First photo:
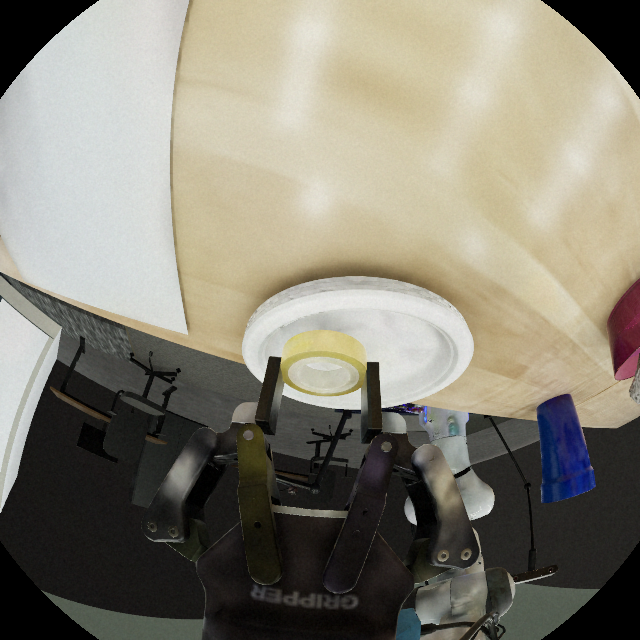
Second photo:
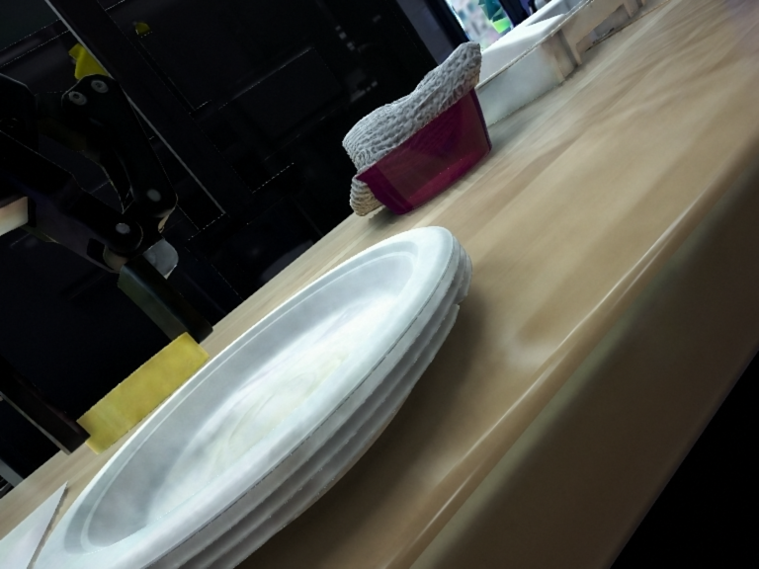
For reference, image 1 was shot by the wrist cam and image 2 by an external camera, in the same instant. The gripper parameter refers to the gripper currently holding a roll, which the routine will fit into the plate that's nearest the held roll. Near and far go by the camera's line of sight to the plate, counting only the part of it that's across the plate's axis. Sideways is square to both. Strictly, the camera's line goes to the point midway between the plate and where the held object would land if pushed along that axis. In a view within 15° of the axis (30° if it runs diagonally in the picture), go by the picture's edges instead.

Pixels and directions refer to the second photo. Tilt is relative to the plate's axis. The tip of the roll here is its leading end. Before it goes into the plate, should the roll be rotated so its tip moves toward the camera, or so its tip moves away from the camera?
It should be rotated so its tip moves away from the camera.
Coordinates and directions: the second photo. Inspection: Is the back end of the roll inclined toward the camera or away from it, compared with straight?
The back end is inclined 5° away from the camera.
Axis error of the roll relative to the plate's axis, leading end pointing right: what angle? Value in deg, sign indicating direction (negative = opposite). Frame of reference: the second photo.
1
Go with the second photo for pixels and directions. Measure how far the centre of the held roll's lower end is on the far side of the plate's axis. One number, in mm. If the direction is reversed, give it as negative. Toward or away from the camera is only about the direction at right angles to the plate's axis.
25
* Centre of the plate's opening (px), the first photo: (359, 372)
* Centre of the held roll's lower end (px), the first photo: (324, 356)
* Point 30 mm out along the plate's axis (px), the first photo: (358, 416)
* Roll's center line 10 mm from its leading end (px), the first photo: (323, 372)
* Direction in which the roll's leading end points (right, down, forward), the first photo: [0.07, -0.73, 0.68]
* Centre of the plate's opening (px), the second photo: (256, 362)
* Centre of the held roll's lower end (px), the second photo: (158, 402)
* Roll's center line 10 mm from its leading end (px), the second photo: (137, 382)
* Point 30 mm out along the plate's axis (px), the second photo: (194, 294)
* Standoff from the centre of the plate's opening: 8 mm
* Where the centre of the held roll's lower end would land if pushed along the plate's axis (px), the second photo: (174, 418)
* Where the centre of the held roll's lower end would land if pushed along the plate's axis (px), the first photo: (325, 344)
